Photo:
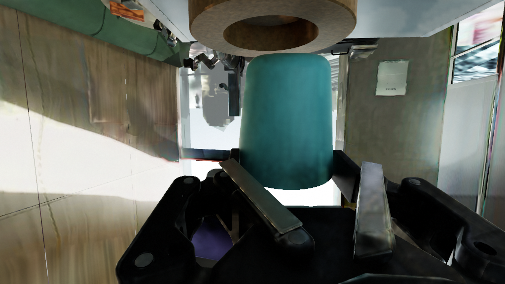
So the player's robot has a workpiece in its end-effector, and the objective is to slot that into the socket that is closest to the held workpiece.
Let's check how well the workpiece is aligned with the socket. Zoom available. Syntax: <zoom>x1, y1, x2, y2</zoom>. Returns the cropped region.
<zoom>150, 0, 390, 240</zoom>
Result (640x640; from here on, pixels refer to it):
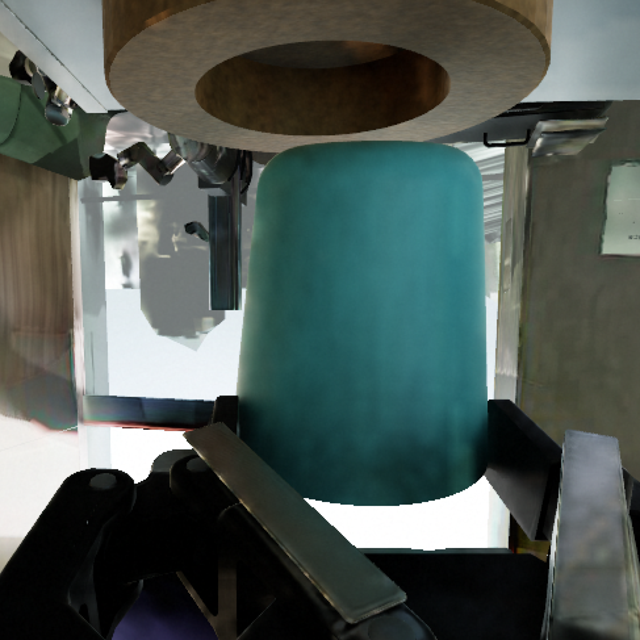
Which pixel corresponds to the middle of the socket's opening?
[320, 98]
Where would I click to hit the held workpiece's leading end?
[368, 148]
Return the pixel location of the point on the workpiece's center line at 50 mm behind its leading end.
[360, 334]
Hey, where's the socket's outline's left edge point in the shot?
[198, 103]
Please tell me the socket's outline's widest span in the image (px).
256 px
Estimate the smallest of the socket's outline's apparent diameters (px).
95 px
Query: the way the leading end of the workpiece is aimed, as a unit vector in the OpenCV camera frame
[0.00, -0.96, -0.28]
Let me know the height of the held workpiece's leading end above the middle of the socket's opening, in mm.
14.3 mm
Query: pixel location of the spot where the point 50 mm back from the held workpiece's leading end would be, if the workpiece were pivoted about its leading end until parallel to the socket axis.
[365, 338]
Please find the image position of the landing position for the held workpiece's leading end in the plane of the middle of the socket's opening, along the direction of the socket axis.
[369, 91]
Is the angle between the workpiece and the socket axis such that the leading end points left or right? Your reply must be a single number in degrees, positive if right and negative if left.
1
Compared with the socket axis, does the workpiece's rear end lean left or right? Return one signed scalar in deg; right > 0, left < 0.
-1
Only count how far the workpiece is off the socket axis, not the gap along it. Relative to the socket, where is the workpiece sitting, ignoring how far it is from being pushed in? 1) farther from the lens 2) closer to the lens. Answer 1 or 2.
2
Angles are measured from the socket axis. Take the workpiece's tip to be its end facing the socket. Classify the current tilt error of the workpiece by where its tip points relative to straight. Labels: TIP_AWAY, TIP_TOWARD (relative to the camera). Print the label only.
TIP_TOWARD
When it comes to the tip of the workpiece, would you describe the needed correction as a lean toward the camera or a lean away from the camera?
Away
